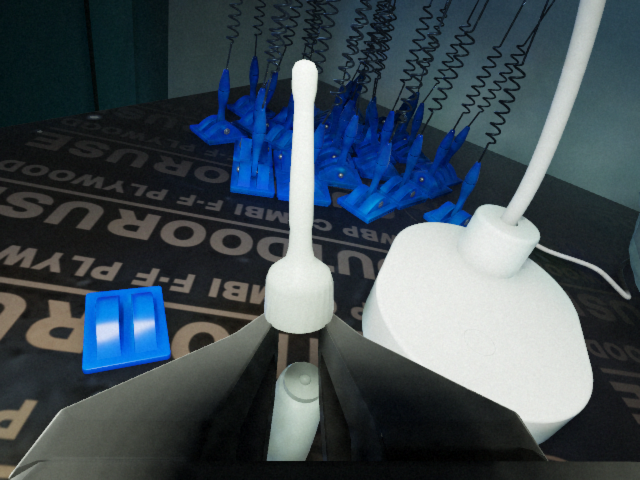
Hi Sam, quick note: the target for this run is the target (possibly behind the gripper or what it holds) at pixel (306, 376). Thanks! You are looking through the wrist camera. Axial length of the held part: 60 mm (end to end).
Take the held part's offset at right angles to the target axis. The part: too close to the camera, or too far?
Too close

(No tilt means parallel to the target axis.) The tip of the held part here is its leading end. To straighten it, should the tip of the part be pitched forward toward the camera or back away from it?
The tip should be pitched back away from the camera.

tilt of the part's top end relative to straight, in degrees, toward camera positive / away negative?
-9.9°

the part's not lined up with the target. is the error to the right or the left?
to the left

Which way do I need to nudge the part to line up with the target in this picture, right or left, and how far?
Right, 8.0 mm

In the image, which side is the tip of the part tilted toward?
Right

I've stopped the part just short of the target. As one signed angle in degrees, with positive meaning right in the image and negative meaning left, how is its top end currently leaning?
-13.5°
